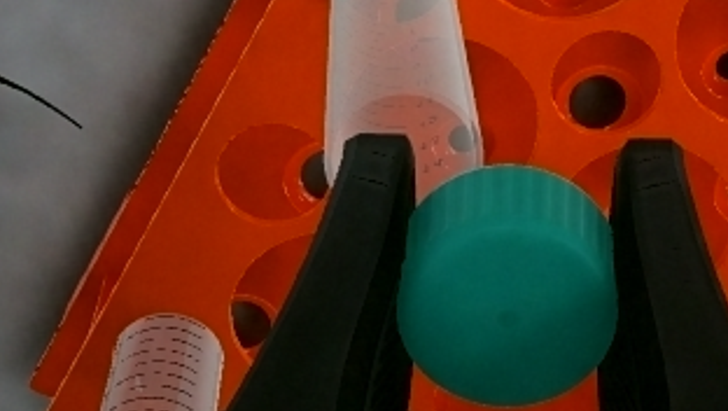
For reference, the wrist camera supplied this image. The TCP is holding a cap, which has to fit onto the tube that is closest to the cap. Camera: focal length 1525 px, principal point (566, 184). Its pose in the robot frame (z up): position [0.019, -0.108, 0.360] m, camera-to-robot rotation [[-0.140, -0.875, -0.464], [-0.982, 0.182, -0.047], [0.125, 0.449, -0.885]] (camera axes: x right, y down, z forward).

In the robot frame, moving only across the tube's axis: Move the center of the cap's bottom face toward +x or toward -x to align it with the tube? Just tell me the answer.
+x
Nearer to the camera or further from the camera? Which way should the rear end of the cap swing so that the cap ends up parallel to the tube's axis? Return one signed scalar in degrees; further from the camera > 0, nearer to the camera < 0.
+2
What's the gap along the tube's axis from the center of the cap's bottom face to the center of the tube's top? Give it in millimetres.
18.0 mm
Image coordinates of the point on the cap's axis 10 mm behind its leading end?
(507, 315)
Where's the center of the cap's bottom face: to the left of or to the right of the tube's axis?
Right
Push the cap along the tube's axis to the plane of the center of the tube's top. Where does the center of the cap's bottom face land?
(492, 179)
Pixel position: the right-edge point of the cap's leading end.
(617, 253)
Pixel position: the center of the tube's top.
(404, 160)
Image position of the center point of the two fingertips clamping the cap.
(512, 186)
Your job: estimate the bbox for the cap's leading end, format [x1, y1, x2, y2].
[398, 163, 617, 355]
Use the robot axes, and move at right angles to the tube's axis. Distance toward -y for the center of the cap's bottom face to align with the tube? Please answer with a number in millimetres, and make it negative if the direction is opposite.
-8.8
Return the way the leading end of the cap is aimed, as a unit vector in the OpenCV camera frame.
[-0.03, -0.43, 0.90]
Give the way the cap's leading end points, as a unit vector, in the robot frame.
[-0.03, -0.09, -0.99]
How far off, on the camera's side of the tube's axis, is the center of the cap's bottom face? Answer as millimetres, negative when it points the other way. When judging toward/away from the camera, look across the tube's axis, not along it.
-3.6
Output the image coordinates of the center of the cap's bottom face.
(508, 262)
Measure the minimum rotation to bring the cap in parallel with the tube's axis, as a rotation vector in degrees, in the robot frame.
[5, -2, 0]
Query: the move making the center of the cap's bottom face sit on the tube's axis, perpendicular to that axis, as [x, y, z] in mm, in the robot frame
[4.1, 8.8, 0.0]
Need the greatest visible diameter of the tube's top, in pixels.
160 px
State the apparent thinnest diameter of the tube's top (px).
140 px
